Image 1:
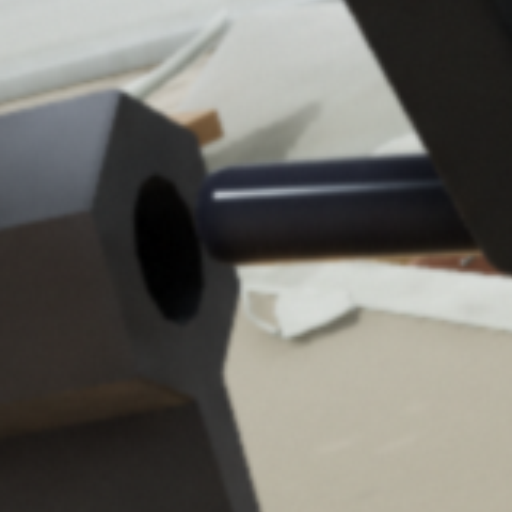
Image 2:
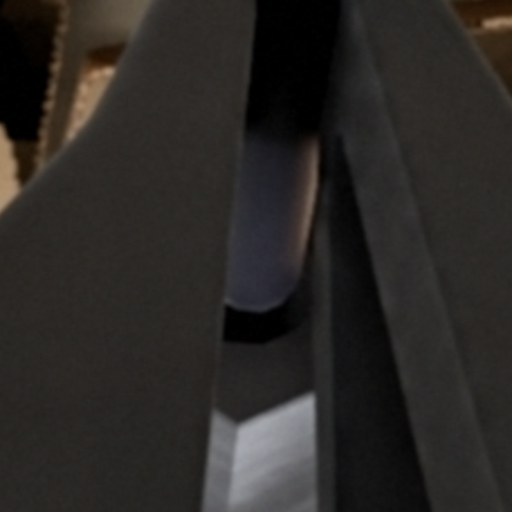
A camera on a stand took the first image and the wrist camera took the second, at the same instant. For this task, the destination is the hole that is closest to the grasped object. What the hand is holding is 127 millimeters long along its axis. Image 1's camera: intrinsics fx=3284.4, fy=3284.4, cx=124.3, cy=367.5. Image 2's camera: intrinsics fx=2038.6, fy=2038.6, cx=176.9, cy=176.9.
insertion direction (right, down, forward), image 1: [-0.89, 0.17, 0.43]
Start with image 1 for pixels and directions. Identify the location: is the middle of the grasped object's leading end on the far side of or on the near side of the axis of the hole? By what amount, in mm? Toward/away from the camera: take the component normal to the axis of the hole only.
0.5 mm to the near side
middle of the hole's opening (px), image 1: (169, 250)
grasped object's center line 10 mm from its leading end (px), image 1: (334, 210)
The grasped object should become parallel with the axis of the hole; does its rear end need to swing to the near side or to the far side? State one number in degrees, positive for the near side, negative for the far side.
1
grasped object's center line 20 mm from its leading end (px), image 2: (273, 119)
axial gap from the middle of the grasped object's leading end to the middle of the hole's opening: 3.7 mm
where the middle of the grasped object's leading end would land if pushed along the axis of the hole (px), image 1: (161, 226)
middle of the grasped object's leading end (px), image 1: (206, 217)
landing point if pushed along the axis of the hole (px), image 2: (247, 300)
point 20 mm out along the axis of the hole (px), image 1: (419, 198)
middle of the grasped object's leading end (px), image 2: (250, 280)
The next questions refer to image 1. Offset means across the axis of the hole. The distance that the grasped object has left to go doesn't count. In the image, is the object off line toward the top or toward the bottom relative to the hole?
Toward the top
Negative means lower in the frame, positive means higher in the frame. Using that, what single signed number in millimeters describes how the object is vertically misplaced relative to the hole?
+1.8 mm
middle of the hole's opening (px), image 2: (247, 279)
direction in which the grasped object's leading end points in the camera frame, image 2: [-0.05, 0.60, 0.80]
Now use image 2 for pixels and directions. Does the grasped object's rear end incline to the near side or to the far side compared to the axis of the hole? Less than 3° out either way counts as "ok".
far side
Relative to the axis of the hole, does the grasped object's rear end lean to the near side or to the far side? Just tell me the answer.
far side
